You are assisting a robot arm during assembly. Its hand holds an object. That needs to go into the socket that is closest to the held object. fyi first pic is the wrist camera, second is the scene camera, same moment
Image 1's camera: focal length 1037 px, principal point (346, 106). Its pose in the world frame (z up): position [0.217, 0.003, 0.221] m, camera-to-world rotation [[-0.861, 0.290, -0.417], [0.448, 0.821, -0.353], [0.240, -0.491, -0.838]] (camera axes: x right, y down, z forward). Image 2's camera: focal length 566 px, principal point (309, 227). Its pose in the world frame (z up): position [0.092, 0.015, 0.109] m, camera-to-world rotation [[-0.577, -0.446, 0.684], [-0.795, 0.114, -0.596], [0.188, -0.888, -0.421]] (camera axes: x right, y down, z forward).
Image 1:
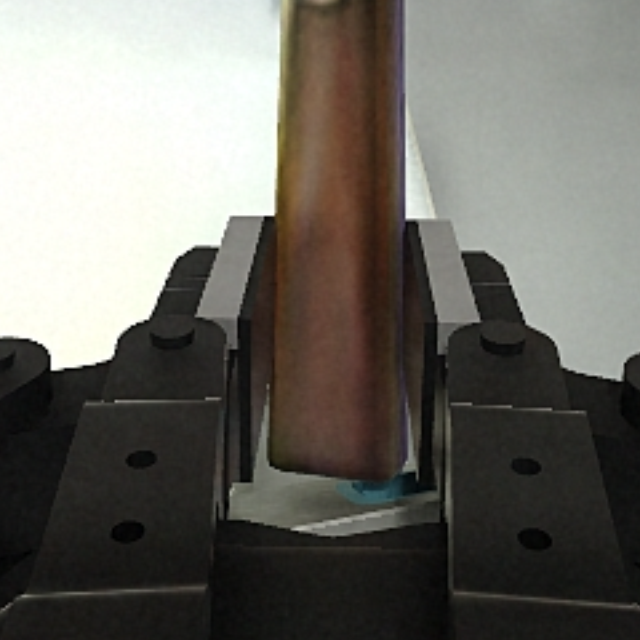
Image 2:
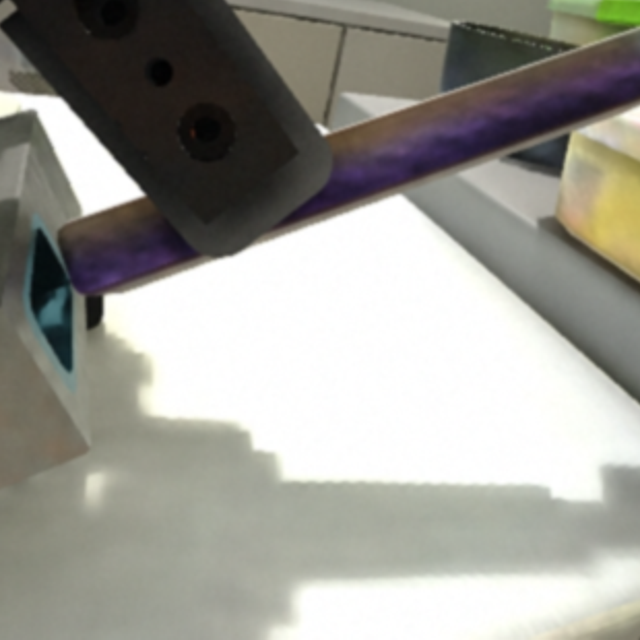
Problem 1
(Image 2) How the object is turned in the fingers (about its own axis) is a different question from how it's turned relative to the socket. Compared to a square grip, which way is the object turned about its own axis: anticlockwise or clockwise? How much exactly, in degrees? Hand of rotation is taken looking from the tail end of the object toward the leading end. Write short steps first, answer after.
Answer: Across its leading end, its midline runs from (72, 233) to (93, 297)
Square in the fingers, that would run from (69, 234) to (96, 295)
So it's rolled about 19° clockwise
=> 19° clockwise
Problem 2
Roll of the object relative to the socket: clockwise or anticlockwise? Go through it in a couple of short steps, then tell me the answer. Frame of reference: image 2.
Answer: Across its leading end, its midline runs from (72, 233) to (93, 297)
Matched to the socket, that would run from (67, 238) to (98, 290)
So it's rolled about 37° clockwise
=> clockwise
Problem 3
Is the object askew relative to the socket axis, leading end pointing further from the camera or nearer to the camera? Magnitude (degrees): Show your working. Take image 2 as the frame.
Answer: If it were straight, the object would be seen about 80° from end-on
It's seen about 73° from end-on
Its tail end leans 80 - 73 = 7° nearer to the camera, so its leading end points further from the camera
=> 7° further
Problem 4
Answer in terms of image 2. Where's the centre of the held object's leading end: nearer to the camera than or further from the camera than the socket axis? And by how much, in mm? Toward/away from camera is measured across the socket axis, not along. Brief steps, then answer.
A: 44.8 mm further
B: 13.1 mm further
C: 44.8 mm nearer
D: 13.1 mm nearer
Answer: Image 2: leading end at (83, 265), socket at (53, 295)
Image 1: leading end at (337, 472), socket at (425, 479)
Let g be the gap along the axis, d the offset away from image 2's camera, and s the offset downward in image 2
s ≈ -2.6 mm
In image 2 it looks 5.3 mm out along the axis: 0.97 g + 0.23 d = 5.3
In image 1 it looks -13.3 mm across the axis (right is positive): -0.98 d + 0.17 s = -13.3
Solving: g = 2.4 mm, d = 13.1 mm
=> B
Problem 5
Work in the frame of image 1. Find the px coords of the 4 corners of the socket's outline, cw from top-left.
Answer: (346, 483), (473, 460), (505, 476), (371, 501)
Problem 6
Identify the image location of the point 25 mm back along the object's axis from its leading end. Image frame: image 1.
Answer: (339, 307)
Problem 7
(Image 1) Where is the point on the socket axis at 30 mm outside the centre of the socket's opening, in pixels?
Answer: (405, 282)
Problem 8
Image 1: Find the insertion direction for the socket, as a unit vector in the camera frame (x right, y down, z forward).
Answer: [0.10, 0.99, -0.10]
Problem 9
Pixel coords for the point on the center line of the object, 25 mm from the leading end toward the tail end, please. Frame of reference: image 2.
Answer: (238, 210)
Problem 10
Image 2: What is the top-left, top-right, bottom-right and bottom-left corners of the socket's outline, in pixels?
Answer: (37, 220), (72, 285), (72, 383), (28, 309)
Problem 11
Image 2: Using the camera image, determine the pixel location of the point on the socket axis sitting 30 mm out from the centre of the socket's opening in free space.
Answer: (270, 219)
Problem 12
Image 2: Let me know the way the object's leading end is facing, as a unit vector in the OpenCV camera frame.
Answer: [-0.94, 0.34, -0.09]
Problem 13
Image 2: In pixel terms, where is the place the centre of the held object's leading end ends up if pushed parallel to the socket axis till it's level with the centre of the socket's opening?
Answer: (67, 270)
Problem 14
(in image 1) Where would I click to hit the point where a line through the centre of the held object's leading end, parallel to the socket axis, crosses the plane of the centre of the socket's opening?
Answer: (338, 487)
